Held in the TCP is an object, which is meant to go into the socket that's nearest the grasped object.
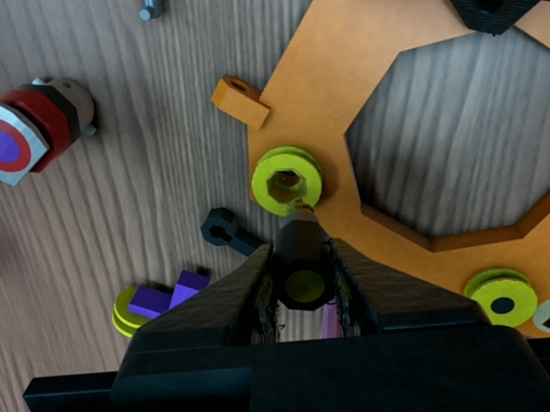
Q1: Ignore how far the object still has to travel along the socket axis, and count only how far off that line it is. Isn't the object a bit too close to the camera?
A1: Yes
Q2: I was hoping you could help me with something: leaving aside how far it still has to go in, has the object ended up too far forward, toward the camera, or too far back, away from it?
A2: forward
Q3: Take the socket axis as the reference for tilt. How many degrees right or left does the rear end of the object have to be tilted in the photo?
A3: 6° left.
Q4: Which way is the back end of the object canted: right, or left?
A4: It's canted right.
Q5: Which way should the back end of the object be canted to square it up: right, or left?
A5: It should be canted left.
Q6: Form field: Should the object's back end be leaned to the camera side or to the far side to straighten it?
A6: The back end should be leaned 4° to the far side.
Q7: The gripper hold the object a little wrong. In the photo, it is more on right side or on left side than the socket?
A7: Right side
